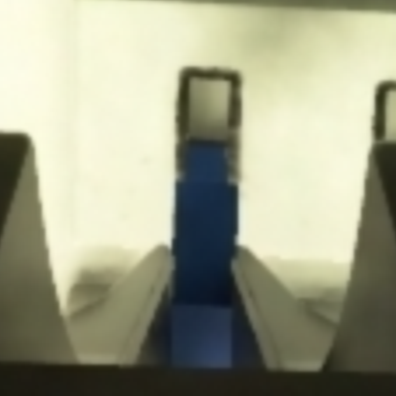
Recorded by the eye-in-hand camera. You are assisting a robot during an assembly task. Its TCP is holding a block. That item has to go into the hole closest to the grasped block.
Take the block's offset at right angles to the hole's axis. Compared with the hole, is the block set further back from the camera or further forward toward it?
Further forward

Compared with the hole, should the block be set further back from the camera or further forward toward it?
Further back
